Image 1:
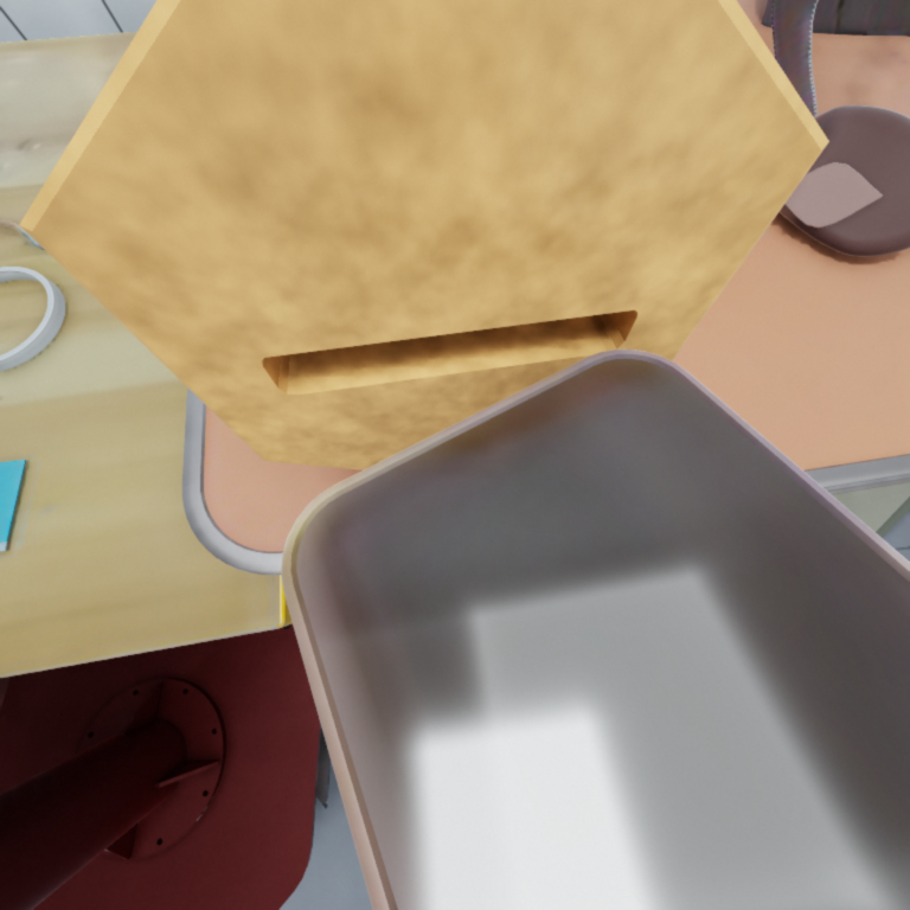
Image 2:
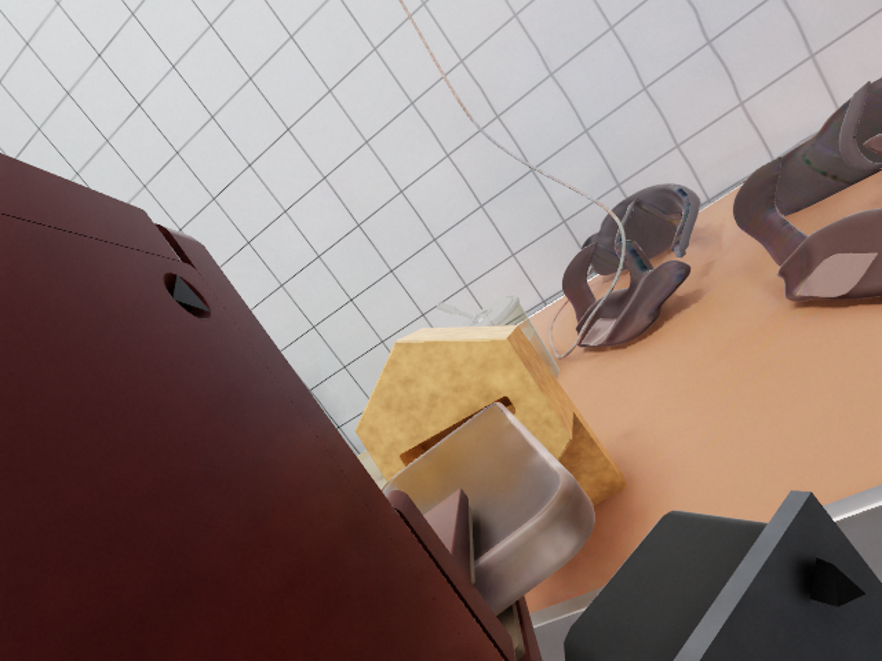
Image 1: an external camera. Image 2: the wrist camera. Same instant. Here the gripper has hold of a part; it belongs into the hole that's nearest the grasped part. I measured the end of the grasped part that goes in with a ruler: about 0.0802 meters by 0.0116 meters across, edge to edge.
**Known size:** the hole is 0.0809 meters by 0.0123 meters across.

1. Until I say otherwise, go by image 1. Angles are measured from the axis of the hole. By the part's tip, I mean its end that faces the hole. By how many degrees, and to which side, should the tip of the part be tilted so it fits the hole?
19° to the right
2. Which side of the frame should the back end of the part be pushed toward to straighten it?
Left
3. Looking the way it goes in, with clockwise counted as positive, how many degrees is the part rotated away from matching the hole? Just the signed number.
-4
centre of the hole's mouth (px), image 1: (456,354)
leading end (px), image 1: (469,428)
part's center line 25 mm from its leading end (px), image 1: (543,537)
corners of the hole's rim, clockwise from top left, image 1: (258,358), (641,309), (619,351), (284,396)
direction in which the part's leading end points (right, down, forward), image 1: [-0.47, -0.76, 0.45]
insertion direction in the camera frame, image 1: [-0.16, -0.86, 0.48]
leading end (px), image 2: (445,448)
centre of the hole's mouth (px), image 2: (455,435)
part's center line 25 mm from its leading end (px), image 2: (445,459)
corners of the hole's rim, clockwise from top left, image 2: (398,455), (506,394), (518,412), (409,472)
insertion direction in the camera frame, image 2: [0.28, -0.16, 0.95]
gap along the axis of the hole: 19.7 mm
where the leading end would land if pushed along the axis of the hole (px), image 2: (454,435)
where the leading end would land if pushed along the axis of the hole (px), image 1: (453,355)
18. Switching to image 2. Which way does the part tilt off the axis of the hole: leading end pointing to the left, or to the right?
left
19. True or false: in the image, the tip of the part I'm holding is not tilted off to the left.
False
